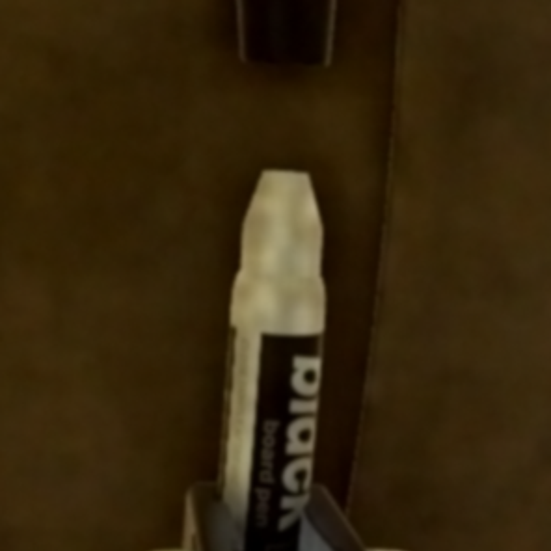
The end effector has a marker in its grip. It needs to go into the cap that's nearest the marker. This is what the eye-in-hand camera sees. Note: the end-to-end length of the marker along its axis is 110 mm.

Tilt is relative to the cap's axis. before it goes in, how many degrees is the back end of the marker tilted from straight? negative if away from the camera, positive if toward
+10°

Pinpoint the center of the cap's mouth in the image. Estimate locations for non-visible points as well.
(285, 61)

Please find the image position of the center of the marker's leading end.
(285, 172)

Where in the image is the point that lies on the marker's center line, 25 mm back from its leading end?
(278, 307)

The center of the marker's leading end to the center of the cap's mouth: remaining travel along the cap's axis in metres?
0.0202 m

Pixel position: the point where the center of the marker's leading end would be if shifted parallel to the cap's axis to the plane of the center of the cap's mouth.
(288, 61)

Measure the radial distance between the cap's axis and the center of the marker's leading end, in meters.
0.0021
